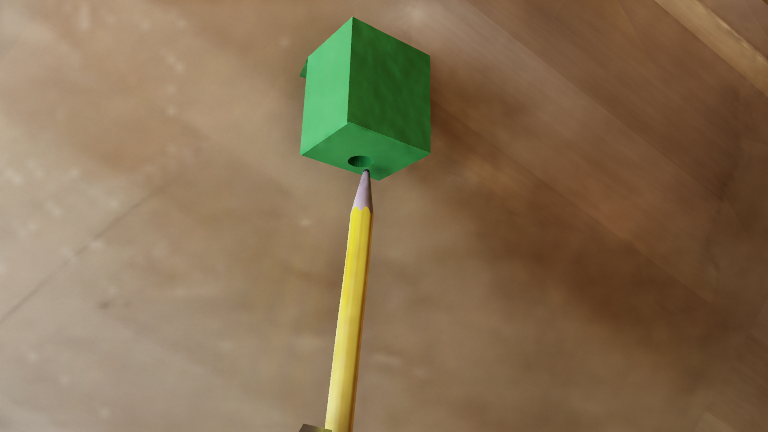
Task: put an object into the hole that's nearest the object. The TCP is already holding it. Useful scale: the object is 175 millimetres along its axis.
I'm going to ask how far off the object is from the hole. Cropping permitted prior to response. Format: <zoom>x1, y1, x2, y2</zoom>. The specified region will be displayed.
<zoom>300, 140, 420, 260</zoom>
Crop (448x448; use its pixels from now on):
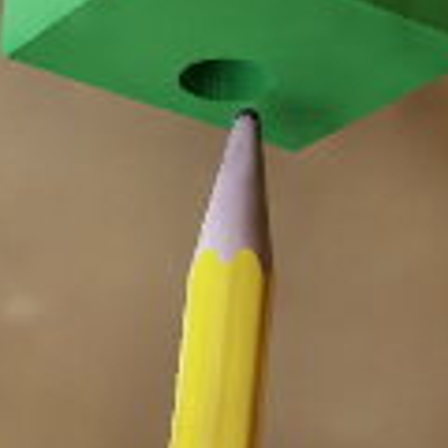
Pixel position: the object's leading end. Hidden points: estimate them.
[249, 110]
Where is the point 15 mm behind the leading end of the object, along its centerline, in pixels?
[231, 260]
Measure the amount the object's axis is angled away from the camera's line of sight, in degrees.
56°
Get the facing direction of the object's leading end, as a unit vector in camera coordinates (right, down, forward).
[0.08, -0.86, 0.50]
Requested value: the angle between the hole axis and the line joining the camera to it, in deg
64°
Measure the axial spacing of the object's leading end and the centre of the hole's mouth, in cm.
0.2 cm
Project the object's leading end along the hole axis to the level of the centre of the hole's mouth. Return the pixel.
[249, 91]
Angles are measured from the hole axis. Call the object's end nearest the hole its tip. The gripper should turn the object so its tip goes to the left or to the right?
So the tip goes to the left.
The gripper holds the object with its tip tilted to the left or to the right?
The tip is tilted to the right.
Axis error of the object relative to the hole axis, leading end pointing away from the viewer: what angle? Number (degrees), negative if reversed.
9
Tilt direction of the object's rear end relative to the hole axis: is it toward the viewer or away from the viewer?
toward
